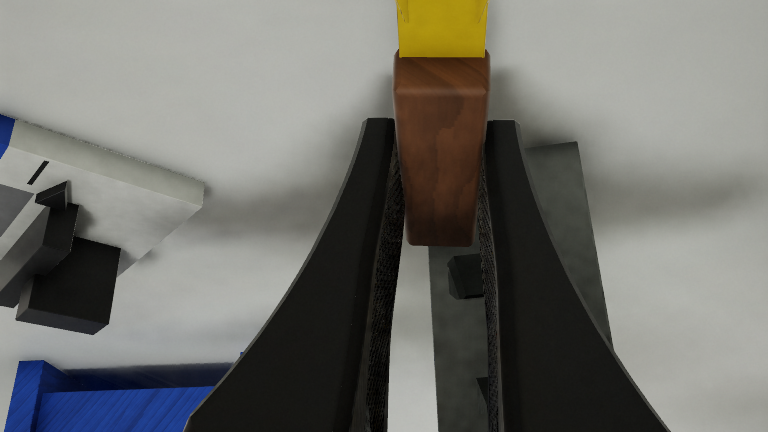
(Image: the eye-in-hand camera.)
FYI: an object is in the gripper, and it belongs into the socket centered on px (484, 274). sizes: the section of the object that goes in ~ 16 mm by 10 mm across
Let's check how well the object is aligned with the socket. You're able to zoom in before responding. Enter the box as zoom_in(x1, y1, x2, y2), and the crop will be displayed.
zoom_in(320, 80, 570, 330)
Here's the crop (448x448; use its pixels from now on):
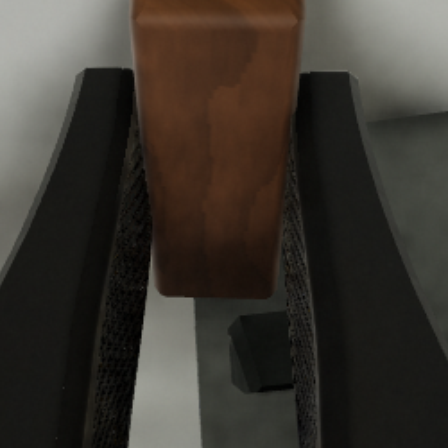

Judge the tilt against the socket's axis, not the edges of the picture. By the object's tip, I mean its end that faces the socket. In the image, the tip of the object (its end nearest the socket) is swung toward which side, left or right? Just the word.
left

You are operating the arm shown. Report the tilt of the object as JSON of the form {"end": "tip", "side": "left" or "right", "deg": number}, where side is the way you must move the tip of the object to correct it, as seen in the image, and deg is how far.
{"end": "tip", "side": "right", "deg": 8}

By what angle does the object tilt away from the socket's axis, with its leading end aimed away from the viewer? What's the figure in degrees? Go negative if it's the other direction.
3

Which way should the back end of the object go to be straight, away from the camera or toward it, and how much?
Away from the camera, 3 degrees.

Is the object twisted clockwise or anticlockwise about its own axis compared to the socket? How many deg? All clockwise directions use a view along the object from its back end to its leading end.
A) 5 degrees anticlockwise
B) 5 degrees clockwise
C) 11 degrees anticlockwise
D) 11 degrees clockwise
B

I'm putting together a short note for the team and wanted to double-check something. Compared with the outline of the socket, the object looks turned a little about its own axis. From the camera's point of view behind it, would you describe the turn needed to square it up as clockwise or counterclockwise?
Counterclockwise

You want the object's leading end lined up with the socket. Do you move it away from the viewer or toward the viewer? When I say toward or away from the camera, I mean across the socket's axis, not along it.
Toward

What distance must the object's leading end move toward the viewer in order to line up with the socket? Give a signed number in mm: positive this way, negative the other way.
9.7

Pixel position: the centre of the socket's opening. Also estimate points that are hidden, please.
x=294, y=348

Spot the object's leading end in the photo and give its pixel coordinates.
x=215, y=268

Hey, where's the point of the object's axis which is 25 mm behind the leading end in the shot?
x=216, y=176

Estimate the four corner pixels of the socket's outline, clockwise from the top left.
x=227, y=317, x=355, y=302, x=364, y=381, x=232, y=395

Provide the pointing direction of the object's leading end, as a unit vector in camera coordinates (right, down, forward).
[0.07, 0.44, 0.89]

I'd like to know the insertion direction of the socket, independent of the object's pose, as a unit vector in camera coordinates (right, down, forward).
[0.21, 0.45, 0.86]

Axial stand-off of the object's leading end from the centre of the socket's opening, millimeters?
10.5 mm

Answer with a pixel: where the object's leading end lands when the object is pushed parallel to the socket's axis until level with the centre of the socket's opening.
x=227, y=301
